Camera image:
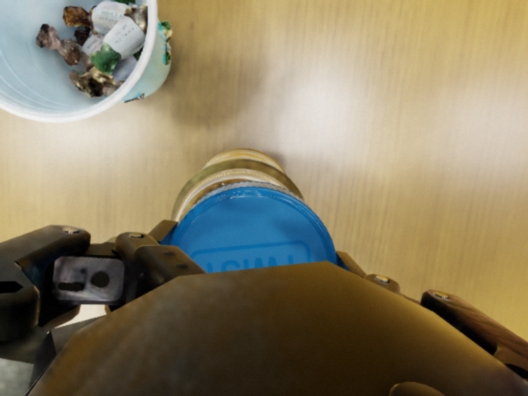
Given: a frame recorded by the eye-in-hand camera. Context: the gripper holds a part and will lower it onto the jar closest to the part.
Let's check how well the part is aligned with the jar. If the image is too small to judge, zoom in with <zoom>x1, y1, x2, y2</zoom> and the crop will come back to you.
<zoom>60, 100, 350, 390</zoom>
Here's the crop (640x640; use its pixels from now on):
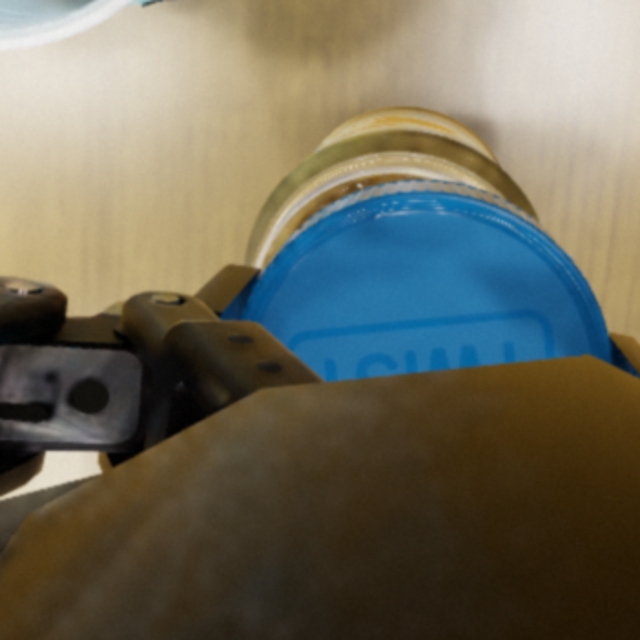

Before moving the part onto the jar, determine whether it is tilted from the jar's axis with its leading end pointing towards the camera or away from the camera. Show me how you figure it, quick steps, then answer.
If it were straight, the part would be seen about 20° from end-on
It's seen about 16° from end-on
Its tail end leans 20 - 16 = 4° towards the camera, so its leading end points away from the camera
Final answer: away

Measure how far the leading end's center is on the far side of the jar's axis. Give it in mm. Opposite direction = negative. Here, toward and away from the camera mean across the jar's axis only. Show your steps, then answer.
Leading end at (421, 353), jar at (396, 312)
Gap along the axis ≈ 9.7 mm
Pushed straight on, it lands at (421, 337)
Its miss has a component of 25.0 px away from the camera
Scale that way ≈ 4.4 px/mm
Offset = 25.0 / 4.4 = 5.7 mm
Final answer: 5.7

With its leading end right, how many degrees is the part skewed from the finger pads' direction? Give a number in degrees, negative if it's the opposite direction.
1

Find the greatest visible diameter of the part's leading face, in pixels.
350

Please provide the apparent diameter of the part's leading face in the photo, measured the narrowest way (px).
337

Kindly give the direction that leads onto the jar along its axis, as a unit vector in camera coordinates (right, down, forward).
[-0.04, -0.19, 0.98]

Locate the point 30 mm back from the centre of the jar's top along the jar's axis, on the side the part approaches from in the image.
(392, 361)
